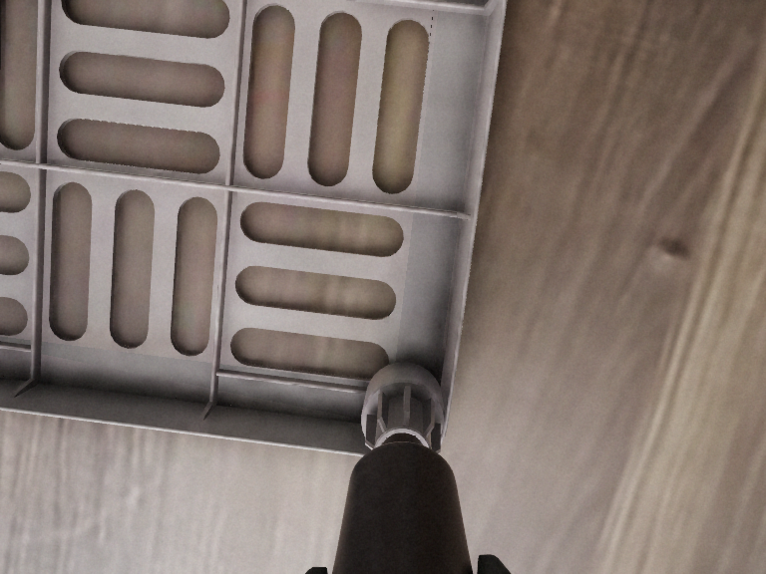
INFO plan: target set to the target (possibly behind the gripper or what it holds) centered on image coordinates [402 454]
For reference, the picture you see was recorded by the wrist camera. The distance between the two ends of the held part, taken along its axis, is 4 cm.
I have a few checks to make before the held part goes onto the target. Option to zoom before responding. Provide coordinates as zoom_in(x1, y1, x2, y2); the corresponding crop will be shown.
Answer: zoom_in(280, 344, 510, 574)
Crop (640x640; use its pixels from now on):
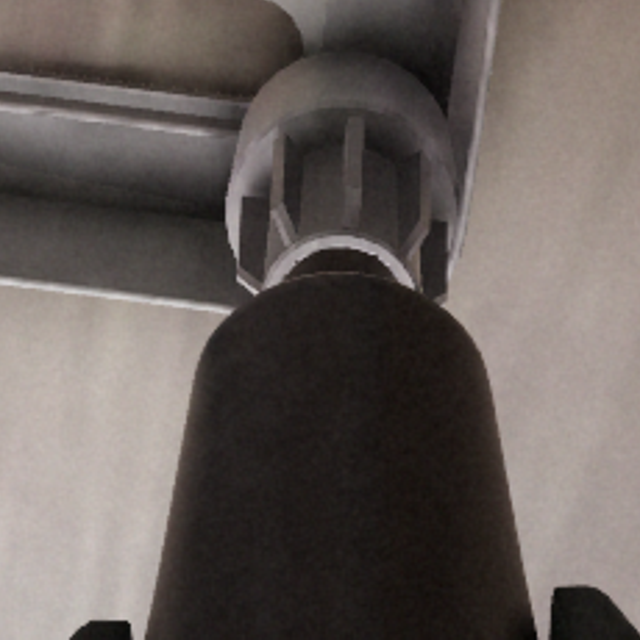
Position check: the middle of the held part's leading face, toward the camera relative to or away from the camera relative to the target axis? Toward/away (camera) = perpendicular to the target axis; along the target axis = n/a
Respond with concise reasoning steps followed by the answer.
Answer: Leading end at (341, 385), target at (339, 307)
Gap along the axis ≈ 18.8 mm
Pushed straight on, it lands at (342, 284)
Its miss has a component of 23.0 px toward the camera
Scale that way ≈ 10.71 px/mm
Offset = 23.0 / 10.71 = 2.1 mm
Final answer: Toward
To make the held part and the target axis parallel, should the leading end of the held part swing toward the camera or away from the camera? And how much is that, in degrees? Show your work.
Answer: Leading end at (341, 385)
20 mm back along its center line: (341, 590)
If it were straight, that would be at (339, 532)
The difference has a component of 62.8 px away from the camera
At about 14.19 px/mm, that's 62.8 / 14.19 = 4.4 mm
Its rear end leans asin(4.4 / 20) = 13° that way, so its leading end points toward the camera
Final answer: 13 deg away
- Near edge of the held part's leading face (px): (343, 262)
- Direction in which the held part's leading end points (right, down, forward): [0.03, -0.36, 0.93]
